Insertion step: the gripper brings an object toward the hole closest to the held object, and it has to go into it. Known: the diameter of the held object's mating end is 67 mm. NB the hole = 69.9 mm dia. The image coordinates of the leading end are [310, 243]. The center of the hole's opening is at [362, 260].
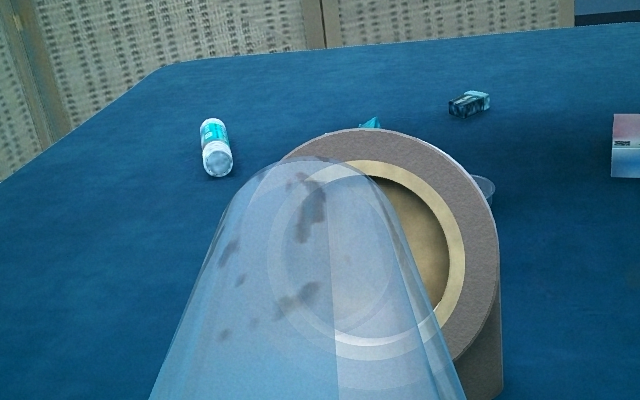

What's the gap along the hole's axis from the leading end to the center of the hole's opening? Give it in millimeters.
Hard to tell when looking along the axis: about 22 to 52 mm. A side view would settle it.
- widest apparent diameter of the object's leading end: 181 px
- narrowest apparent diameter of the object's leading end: 169 px
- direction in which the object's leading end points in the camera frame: [-0.01, -0.28, 0.96]
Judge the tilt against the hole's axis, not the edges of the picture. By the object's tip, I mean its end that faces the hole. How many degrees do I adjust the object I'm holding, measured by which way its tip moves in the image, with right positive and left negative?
14°
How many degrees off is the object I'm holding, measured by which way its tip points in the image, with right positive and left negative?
-14°
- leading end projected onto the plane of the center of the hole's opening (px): [330, 235]
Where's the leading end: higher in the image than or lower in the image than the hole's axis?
higher
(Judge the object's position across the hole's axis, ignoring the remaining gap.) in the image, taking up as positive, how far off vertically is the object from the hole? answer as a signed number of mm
+10.0 mm
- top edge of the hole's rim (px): [362, 174]
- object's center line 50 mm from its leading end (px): [309, 301]
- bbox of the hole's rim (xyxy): [280, 175, 449, 345]
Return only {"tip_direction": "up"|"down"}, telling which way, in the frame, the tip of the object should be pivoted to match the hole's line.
{"tip_direction": "down"}
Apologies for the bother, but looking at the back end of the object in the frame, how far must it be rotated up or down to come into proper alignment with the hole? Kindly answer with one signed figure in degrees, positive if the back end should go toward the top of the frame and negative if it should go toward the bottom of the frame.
+14°
